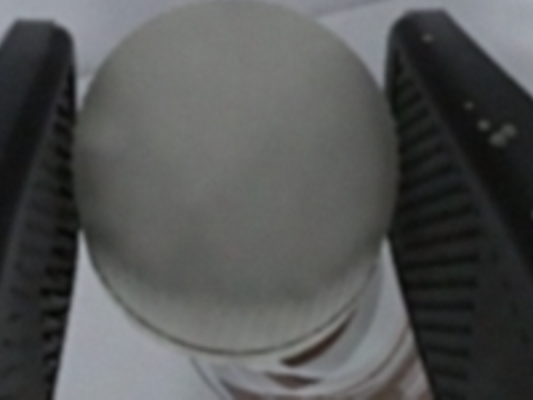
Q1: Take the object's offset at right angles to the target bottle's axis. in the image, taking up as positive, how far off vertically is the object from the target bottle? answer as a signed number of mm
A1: +4.4 mm
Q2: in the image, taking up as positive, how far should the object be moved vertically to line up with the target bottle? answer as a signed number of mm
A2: -4.4 mm
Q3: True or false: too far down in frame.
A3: False
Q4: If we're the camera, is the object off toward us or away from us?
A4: away from us
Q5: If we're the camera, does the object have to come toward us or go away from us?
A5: toward us
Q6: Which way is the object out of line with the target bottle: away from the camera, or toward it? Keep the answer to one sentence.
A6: It is out of line away from the camera.
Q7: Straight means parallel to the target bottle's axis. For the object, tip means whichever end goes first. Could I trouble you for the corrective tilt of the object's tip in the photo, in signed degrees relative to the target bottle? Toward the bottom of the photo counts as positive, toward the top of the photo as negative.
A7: -20°
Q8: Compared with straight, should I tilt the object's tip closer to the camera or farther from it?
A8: Closer to the camera.
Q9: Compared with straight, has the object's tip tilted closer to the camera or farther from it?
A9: Farther from the camera.
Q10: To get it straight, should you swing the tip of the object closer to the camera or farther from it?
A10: closer
